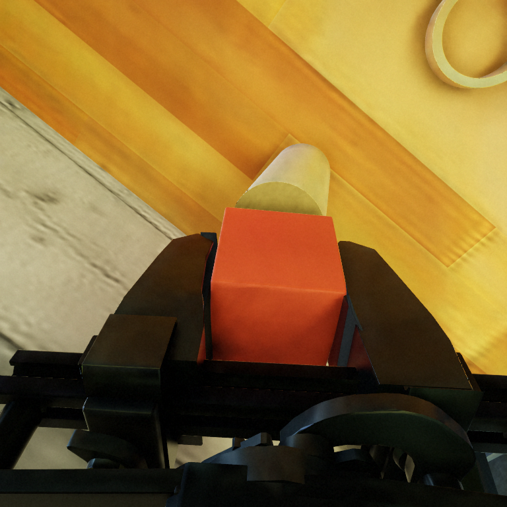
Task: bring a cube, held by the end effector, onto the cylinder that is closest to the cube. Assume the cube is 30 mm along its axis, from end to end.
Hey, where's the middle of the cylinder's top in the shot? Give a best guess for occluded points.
(276,228)

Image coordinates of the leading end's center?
(273,253)

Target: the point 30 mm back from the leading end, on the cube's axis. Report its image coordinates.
(272,331)

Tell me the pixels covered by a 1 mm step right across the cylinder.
3.3

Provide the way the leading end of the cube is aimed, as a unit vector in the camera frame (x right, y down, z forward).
[0.05, -0.60, 0.80]

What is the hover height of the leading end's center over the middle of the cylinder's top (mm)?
8.0 mm

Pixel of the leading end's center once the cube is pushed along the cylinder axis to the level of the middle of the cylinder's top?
(277,244)

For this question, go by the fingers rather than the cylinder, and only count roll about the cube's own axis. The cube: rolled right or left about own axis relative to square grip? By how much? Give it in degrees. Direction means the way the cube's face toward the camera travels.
right, 3.1°

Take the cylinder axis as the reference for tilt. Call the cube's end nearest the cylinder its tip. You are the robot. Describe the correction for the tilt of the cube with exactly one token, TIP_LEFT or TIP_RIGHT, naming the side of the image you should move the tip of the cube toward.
TIP_RIGHT

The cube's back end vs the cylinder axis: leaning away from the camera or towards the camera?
away

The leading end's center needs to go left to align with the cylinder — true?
yes

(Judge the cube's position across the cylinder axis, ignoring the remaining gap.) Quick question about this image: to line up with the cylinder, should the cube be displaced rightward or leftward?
It should be displaced leftward.

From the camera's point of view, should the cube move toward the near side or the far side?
Toward the near side.

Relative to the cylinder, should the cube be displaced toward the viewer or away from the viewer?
Toward the viewer

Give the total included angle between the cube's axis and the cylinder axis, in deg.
16.6°
